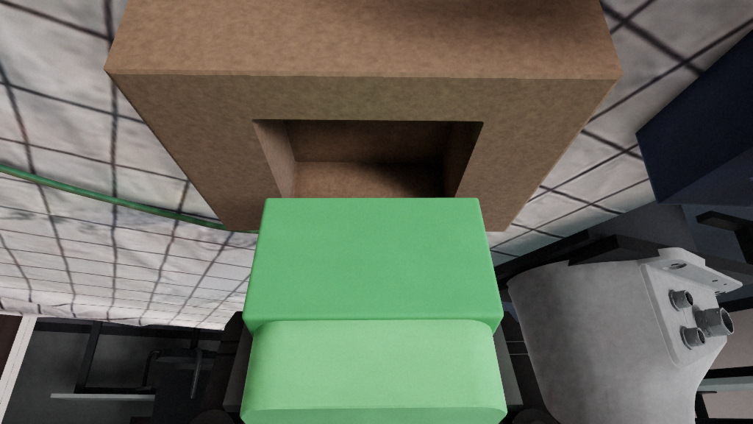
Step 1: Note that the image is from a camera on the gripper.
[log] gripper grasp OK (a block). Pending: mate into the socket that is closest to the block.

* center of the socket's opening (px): [368, 178]
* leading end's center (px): [371, 256]
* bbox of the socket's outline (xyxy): [250, 119, 484, 218]
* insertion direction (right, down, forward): [0.00, -0.90, 0.43]
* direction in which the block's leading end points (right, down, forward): [-0.01, -0.77, 0.63]
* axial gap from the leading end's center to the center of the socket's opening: 26.3 mm
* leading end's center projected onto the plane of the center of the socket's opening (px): [372, 189]
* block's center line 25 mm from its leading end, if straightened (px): [371, 329]
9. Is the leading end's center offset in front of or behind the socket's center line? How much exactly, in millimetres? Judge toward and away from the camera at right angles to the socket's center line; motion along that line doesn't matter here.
8.1 mm behind
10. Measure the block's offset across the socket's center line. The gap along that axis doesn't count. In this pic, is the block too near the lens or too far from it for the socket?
Too far
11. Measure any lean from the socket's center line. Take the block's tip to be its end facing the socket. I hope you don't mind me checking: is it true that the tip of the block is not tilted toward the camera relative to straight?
Yes
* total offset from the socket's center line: 8.2 mm
